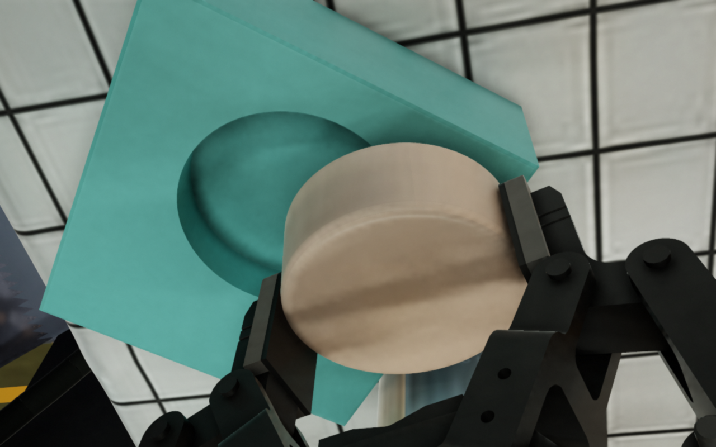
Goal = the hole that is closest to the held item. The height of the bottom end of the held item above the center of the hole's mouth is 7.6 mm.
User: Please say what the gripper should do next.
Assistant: Swing the held item's tail end 6° left and 8° towards the camera, pivoting on its leading end. Shift the held item 31.3 mm left and 4.4 mm away from the camera. Then slide it straight in.
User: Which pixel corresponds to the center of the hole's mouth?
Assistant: (290, 216)
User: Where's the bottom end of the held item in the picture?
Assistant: (398, 233)
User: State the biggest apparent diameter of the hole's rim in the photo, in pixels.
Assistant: 230
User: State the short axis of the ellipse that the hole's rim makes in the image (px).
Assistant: 189
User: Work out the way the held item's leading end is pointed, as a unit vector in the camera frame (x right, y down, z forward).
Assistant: [-0.03, -0.67, 0.74]
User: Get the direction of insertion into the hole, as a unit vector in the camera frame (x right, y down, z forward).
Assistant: [0.06, -0.56, 0.83]
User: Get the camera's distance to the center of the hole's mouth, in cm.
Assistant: 21.1 cm
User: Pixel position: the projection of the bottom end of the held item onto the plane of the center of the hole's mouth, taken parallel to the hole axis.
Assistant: (398, 218)
